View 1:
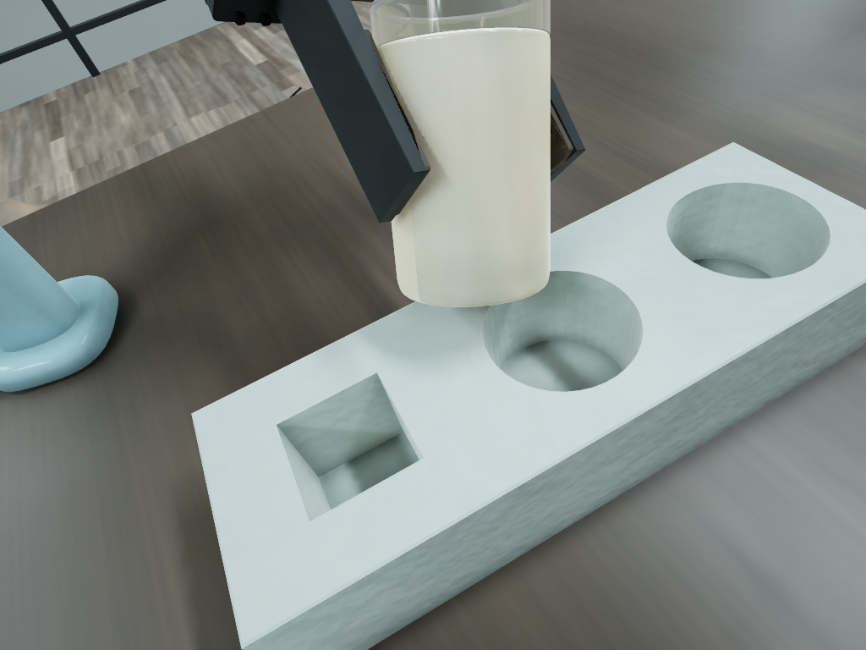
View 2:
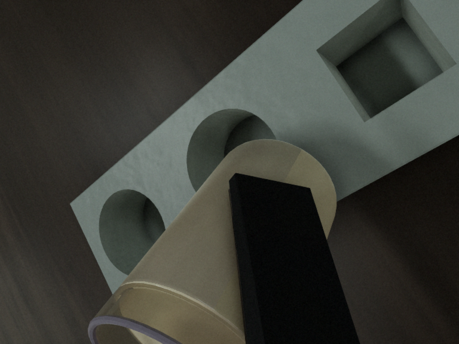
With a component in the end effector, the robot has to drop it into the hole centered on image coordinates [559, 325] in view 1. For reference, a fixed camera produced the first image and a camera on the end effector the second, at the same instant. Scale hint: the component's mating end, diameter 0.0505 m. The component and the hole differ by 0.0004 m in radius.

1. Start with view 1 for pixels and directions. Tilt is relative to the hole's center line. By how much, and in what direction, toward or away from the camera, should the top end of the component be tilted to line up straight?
29.5° toward the camera
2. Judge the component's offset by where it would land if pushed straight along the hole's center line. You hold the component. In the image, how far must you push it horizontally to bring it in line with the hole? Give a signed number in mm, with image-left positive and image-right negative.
-27.0 mm
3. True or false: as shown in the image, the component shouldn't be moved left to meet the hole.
True
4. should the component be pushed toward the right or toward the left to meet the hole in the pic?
toward the right
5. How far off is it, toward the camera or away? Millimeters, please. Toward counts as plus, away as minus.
-11.9 mm
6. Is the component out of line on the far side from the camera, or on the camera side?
On the far side from the camera, 11.9 mm.
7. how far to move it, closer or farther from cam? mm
closer, 11.9 mm
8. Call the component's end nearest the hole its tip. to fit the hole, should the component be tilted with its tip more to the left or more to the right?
right
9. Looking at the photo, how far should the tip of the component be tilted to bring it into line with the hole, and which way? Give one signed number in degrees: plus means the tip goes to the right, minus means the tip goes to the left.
4.2°
